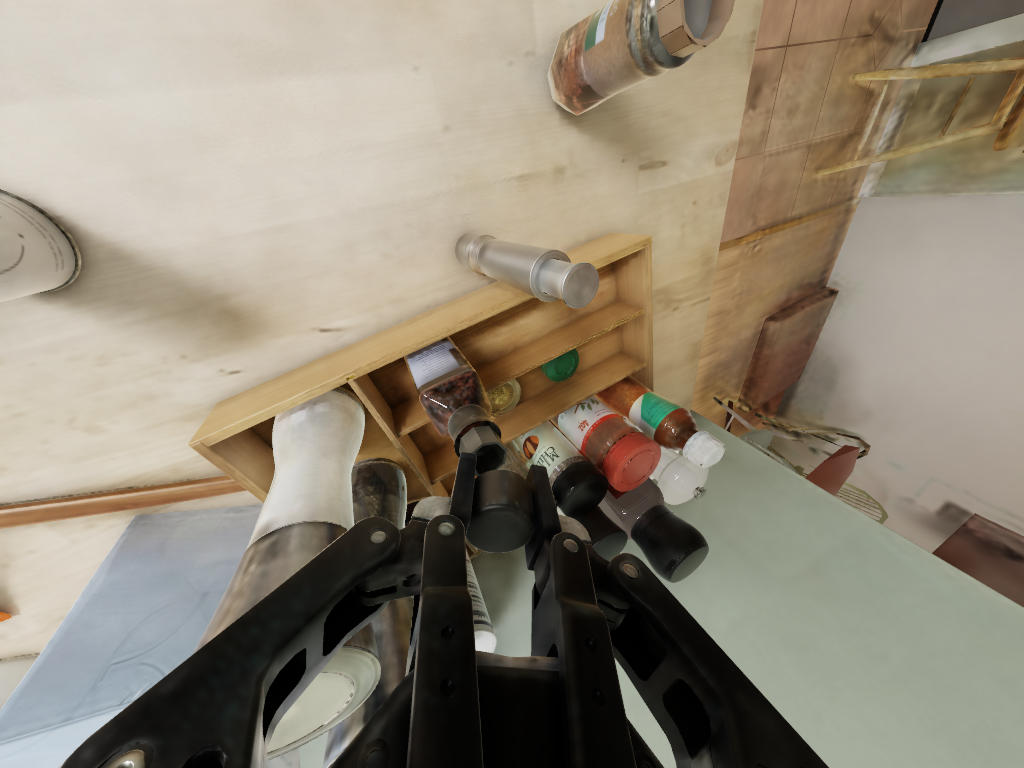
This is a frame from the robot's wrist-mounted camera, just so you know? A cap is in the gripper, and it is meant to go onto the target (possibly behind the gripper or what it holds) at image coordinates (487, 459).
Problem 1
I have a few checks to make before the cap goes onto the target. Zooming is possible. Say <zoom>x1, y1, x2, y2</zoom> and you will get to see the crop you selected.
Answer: <zoom>420, 400, 570, 550</zoom>
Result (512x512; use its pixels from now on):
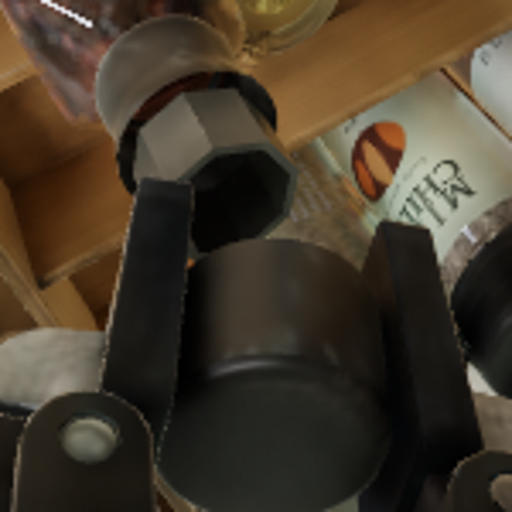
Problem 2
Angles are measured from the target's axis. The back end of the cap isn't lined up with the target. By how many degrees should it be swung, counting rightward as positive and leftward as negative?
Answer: +21°
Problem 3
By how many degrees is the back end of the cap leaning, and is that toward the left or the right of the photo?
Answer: 21°, toward the left.
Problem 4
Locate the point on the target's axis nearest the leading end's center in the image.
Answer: [299, 326]
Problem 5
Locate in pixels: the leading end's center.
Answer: [271, 318]
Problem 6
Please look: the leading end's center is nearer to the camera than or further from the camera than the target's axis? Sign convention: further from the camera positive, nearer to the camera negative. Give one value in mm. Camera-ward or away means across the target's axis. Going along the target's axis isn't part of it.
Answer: -4.2
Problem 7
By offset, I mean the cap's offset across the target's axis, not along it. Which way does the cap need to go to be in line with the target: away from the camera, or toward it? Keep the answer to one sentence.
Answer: It needs to go away from the camera.
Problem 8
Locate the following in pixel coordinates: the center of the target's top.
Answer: [231, 202]
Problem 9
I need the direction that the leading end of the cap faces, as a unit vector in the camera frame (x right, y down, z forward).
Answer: [-0.03, -0.46, 0.89]
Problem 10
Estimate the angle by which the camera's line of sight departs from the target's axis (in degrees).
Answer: 46
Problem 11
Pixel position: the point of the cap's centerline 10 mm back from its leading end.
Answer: [270, 385]
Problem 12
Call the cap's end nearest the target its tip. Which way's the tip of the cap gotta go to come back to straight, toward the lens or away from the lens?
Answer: Toward
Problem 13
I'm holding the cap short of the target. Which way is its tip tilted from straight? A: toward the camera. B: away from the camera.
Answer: B
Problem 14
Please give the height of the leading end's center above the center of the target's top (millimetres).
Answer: 24.8
